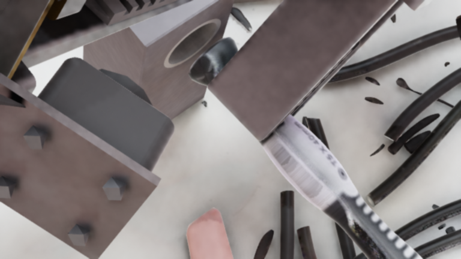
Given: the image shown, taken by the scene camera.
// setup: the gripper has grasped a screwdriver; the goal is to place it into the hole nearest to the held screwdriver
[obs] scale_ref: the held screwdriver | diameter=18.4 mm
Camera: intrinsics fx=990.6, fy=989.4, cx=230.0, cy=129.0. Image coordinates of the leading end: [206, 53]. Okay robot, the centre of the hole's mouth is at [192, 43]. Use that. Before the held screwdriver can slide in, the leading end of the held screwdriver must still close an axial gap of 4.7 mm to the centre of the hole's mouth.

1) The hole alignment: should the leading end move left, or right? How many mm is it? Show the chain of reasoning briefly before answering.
Leading end at [206, 53], hole at [192, 43]
Gap along the axis ≈ 4.7 mm
Pushed straight in, it lands at [197, 42]
Its miss has a component of 4.6 px right
Scale that way ≈ 3.15 px/mm
Offset = 4.6 / 3.15 = 1.5 mm
So: Left, 1.5 mm
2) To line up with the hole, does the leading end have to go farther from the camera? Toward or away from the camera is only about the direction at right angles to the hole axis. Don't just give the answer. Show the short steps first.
Leading end at [206, 53], hole at [192, 43]
Gap along the axis ≈ 4.7 mm
Pushed straight in, it lands at [197, 42]
Its miss has a component of 2.5 px farther from the camera
Scale that way ≈ 0.89 px/mm
Offset = 2.5 / 0.89 = 2.8 mm
So: No
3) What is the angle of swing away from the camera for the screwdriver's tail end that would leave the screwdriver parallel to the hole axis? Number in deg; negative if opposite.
-6
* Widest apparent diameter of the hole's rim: 61 px
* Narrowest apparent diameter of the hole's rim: 17 px
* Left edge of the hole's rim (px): [169, 63]
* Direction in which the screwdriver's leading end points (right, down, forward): [-0.67, -0.73, 0.10]
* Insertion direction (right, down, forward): [-0.62, -0.76, 0.20]
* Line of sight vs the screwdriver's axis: 80°
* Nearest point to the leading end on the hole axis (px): [201, 54]
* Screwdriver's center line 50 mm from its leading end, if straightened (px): [307, 173]
